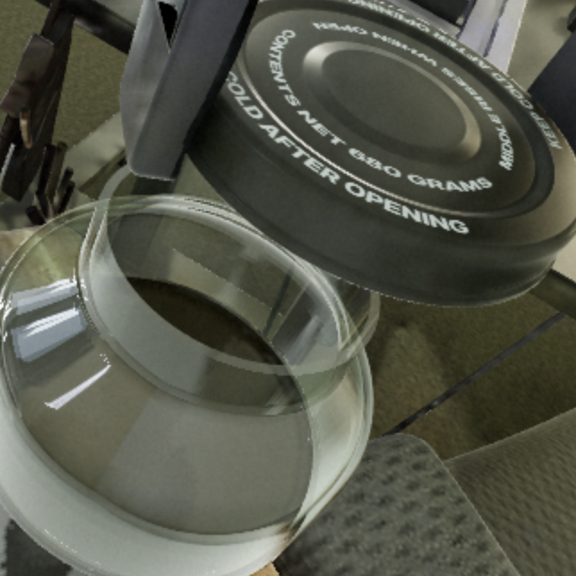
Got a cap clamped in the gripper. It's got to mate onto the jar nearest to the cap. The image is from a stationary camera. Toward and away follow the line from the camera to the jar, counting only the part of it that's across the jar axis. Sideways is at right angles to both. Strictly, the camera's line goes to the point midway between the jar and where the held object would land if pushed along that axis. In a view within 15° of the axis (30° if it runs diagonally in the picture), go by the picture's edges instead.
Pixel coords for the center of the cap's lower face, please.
[365, 144]
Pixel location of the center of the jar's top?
[244, 248]
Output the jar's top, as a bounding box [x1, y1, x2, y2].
[95, 149, 380, 374]
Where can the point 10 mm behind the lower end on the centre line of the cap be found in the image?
[395, 94]
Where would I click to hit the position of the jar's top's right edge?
[378, 326]
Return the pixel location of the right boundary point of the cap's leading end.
[554, 246]
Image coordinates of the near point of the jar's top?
[182, 345]
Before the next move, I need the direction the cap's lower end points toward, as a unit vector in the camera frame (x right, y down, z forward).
[-0.32, 0.66, 0.68]
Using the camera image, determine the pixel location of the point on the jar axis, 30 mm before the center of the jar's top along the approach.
[309, 129]
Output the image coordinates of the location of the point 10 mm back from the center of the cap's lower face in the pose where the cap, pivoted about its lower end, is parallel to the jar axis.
[397, 94]
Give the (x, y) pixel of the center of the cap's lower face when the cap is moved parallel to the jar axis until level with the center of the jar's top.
[277, 285]
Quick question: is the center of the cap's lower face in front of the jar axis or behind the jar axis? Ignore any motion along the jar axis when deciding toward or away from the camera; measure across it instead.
in front
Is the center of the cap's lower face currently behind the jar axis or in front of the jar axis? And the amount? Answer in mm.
4.7 mm in front
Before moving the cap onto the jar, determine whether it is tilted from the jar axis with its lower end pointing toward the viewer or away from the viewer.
away
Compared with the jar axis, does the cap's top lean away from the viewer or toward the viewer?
toward
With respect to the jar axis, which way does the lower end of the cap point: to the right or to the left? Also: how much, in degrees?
1 degree right
